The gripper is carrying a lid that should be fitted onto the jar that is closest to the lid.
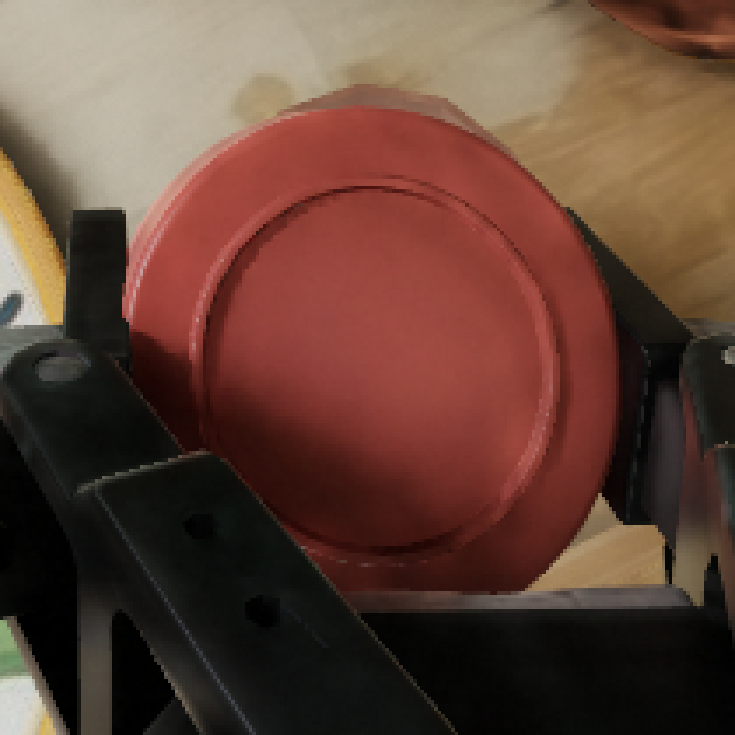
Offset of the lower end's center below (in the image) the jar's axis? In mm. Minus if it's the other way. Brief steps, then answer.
Lower end at (339, 340), jar at (376, 248)
Gap along the axis ≈ 29.1 mm
Pushed straight on, it lands at (347, 345)
Its miss has a component of 96.1 px toward the bottom of the picture
Scale that way ≈ 7.1 px/mm
Offset = 96.1 / 7.1 = 13.5 mm
Final answer: 13.5
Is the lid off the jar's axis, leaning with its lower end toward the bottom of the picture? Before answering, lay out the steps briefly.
Lower end at (339, 340)
20 mm back along its center line: (376, 361)
If it were straight, that would be at (332, 336)
The difference has a component of 24.9 px toward the bottom of the picture
At about 9.84 px/mm, that's 24.9 / 9.84 = 2.5 mm
Its top leans asin(2.5 / 20) = 7° that way, so its lower end points toward the top of the picture
Final answer: No
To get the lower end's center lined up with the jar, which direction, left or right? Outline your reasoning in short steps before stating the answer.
Lower end at (339, 340), jar at (376, 248)
Gap along the axis ≈ 29.1 mm
Pushed straight on, it lands at (347, 345)
Its miss has a component of 34.3 px left
Scale that way ≈ 6.94 px/mm
Offset = 34.3 / 6.94 = 4.9 mm
Final answer: Right
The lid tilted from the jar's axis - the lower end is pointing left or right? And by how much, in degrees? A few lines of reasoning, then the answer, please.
Lower end at (339, 340)
20 mm back along its center line: (376, 361)
If it were straight, that would be at (332, 336)
The difference has a component of 42.8 px right
At about 9.48 px/mm, that's 42.8 / 9.48 = 4.5 mm
Its top leans asin(4.5 / 20) = 13° that way, so its lower end points left
Final answer: Left, 13 degrees
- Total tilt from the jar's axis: 15 degrees
